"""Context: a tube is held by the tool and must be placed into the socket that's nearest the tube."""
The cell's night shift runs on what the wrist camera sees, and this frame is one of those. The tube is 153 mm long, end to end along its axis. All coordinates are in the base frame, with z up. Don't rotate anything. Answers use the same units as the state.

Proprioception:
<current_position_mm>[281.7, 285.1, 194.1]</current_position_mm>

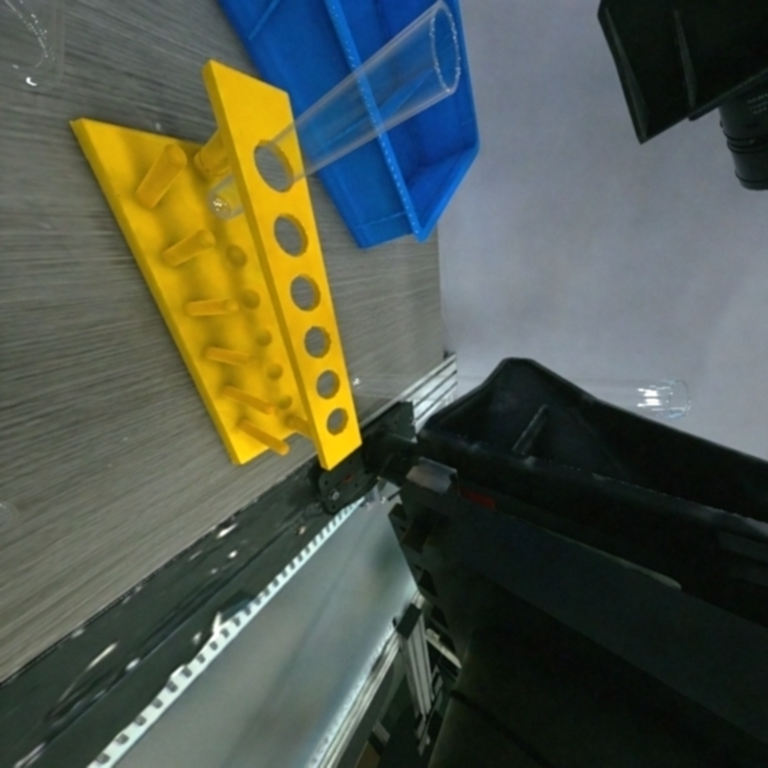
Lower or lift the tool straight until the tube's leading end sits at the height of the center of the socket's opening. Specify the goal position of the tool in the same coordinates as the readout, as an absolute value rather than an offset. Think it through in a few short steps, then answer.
Now at [281.7, 285.1, 194.1]
Move by [0.0, 0.0, -24.4]
x: 281.7 + 0.0 = 281.7
y: 285.1 + 0.0 = 285.1
z: 194.1 - 24.4 = 169.7
Final answer: [281.7, 285.1, 169.7]

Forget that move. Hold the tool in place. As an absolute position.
[281.7, 285.1, 194.1]
